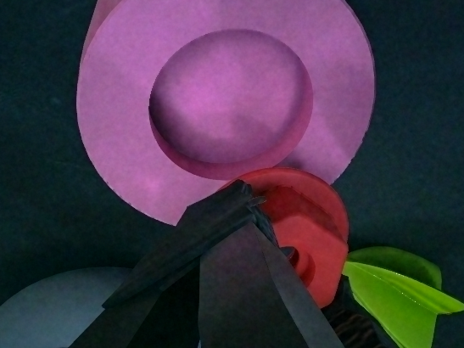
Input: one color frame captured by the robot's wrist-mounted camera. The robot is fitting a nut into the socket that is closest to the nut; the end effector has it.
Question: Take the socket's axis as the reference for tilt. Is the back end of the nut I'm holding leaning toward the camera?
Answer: Yes.
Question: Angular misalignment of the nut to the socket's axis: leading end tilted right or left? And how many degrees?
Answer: 1.9° left
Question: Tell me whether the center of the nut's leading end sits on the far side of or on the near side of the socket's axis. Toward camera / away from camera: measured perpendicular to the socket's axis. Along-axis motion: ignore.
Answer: Far side
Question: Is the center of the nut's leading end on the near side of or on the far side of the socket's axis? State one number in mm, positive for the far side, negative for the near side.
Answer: 24.2
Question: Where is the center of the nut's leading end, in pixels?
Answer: [269, 237]
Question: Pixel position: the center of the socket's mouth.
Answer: [232, 109]
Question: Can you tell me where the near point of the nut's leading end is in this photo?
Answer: [244, 171]
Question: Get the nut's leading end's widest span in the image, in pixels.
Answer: 163
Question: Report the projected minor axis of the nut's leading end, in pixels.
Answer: 132
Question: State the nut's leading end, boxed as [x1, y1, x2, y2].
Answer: [187, 165, 346, 303]
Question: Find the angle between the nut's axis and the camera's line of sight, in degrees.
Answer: 36.2
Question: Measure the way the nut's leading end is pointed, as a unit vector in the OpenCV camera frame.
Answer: [-0.20, -0.42, 0.88]
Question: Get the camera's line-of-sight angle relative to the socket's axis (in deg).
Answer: 26.9
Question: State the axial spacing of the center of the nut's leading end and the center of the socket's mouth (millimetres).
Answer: 14.8
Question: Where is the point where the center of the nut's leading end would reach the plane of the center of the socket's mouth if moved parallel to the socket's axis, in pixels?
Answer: [255, 199]
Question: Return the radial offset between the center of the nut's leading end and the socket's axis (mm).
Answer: 24.3
